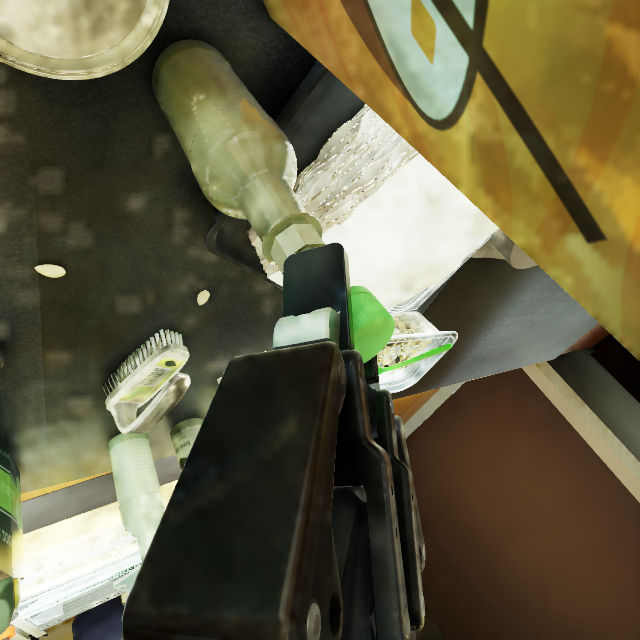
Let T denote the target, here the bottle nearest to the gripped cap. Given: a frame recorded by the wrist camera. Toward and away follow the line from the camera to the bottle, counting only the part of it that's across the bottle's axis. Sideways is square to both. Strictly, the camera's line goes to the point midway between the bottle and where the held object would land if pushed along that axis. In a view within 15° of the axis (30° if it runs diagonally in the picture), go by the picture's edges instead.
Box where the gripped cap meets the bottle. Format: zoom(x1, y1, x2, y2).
zoom(230, 190, 430, 390)
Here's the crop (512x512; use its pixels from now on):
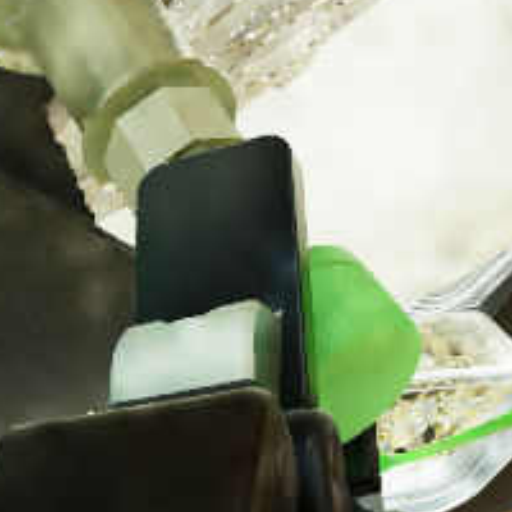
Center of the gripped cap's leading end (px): [281, 316]
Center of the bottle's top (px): [199, 190]
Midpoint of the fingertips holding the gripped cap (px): [264, 225]
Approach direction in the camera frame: [-0.43, -0.73, 0.52]
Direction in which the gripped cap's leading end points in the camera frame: [-0.50, -0.69, 0.53]
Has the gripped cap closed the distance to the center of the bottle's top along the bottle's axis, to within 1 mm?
No
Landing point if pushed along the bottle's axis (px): [202, 192]
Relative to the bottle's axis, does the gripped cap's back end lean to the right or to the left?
Right
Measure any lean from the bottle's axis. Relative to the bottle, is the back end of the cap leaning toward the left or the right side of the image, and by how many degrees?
Toward the right side, 5 degrees
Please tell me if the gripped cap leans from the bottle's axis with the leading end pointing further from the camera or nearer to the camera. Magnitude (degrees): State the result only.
0°
